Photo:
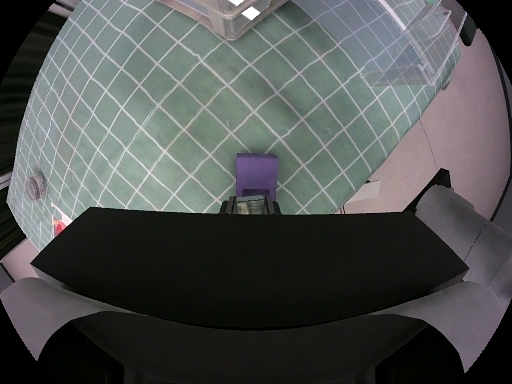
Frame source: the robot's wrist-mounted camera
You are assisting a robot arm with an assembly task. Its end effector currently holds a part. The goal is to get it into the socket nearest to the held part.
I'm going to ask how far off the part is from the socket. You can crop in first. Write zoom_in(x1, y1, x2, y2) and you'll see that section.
zoom_in(200, 160, 300, 260)
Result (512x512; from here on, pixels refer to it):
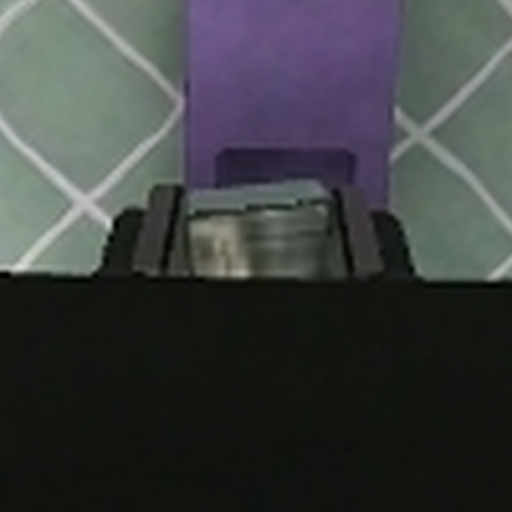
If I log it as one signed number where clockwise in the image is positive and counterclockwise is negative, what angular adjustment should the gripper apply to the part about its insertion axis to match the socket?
7°
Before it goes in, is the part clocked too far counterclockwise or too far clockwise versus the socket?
counterclockwise
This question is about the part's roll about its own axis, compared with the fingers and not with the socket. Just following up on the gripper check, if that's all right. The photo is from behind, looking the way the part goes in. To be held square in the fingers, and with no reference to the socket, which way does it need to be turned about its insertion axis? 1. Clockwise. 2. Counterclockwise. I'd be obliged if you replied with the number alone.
1
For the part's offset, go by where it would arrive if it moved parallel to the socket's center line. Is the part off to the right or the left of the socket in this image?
The left
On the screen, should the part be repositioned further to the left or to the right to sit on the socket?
It should be repositioned further to the right.
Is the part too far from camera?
Yes
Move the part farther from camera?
No
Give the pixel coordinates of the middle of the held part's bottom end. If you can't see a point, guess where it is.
(258, 231)
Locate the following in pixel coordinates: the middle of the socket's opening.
(284, 197)
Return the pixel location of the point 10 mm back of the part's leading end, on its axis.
(260, 245)
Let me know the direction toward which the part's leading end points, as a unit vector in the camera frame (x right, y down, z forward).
[-0.07, -0.24, 0.97]
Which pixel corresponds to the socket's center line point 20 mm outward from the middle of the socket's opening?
(290, 232)
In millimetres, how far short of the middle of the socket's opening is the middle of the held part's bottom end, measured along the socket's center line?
Can't tell exactly from this far: roughly 0 to 16 mm. A closer look would settle it.
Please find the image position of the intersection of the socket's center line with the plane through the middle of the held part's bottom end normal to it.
(287, 216)
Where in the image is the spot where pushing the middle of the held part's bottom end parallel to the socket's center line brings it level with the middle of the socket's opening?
(256, 211)
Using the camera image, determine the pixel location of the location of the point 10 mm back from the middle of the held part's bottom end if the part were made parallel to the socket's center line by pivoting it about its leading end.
(260, 250)
